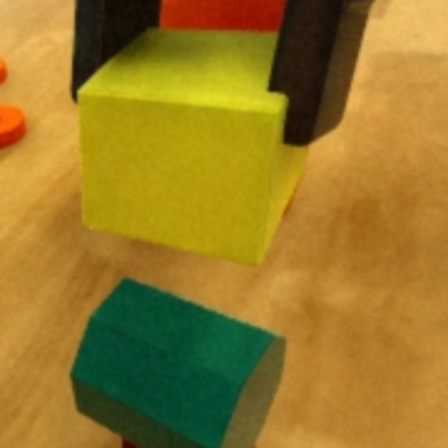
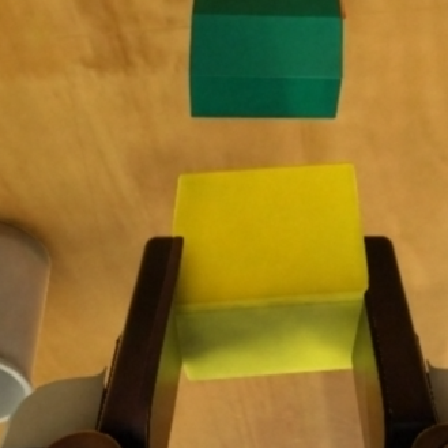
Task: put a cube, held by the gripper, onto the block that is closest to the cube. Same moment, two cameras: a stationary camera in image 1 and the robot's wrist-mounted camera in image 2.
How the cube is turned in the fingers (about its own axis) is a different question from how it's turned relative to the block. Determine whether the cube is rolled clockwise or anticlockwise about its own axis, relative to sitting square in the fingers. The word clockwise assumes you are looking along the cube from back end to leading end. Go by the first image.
Anticlockwise
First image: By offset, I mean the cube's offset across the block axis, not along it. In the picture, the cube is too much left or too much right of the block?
Too much right
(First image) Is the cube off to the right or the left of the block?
It's off to the right.
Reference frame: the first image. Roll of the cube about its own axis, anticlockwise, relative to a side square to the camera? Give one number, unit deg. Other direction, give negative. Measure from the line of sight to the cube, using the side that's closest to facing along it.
-20
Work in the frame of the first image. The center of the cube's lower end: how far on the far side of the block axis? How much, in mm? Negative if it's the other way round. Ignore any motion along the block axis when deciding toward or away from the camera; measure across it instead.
3
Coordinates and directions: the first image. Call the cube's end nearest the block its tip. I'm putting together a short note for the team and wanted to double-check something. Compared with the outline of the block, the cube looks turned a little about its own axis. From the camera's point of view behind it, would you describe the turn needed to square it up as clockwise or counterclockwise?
Clockwise
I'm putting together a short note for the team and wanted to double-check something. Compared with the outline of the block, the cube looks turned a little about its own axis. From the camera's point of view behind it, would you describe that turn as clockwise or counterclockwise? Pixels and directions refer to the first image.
Counterclockwise
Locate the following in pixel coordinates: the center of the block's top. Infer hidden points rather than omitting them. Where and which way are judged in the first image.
(176, 323)
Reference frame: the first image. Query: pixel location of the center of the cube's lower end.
(192, 201)
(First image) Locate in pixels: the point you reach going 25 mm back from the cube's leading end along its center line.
(191, 88)
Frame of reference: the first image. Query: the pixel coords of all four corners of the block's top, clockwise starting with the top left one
(125, 273), (275, 333), (240, 386), (87, 314)
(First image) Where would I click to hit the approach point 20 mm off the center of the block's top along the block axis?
(175, 259)
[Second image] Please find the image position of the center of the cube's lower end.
(272, 204)
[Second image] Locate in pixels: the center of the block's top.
(264, 98)
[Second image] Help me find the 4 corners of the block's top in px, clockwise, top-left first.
(187, 73), (343, 76), (335, 121), (189, 119)
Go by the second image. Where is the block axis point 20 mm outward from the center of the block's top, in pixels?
(265, 165)
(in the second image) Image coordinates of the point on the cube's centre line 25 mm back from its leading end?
(273, 328)
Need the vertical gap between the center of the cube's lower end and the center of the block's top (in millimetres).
33 mm
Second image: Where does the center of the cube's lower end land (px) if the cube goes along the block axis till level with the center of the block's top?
(271, 86)
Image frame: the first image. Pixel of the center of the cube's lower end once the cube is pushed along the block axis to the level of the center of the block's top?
(191, 313)
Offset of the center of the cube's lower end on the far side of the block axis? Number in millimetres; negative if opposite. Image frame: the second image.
-4
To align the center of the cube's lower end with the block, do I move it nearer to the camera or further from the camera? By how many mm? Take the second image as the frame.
Further, 4 mm
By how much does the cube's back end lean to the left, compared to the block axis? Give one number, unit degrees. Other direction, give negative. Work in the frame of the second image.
0
